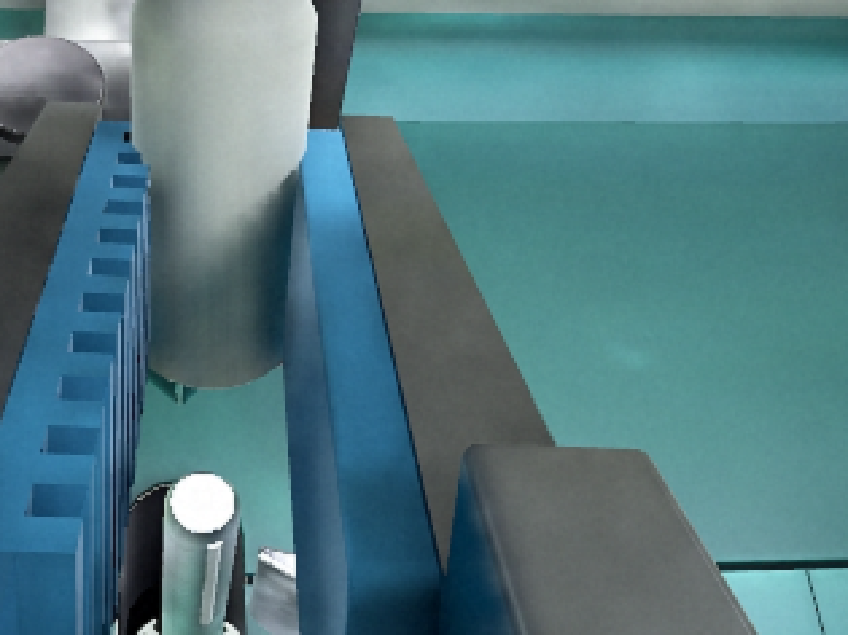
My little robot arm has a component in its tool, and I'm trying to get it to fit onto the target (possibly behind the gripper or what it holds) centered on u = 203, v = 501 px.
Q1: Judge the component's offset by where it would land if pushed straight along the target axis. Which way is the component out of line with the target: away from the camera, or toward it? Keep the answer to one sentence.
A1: It is out of line toward the camera.
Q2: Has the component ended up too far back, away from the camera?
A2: No
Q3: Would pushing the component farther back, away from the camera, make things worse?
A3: No
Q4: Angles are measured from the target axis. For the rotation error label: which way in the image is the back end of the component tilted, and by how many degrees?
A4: Left, 2°
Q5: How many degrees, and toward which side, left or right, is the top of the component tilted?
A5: 2 degrees, left
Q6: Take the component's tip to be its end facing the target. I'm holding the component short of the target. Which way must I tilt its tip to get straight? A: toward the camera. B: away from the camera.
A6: B
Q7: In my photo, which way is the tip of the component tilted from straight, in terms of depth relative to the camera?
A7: Toward the camera
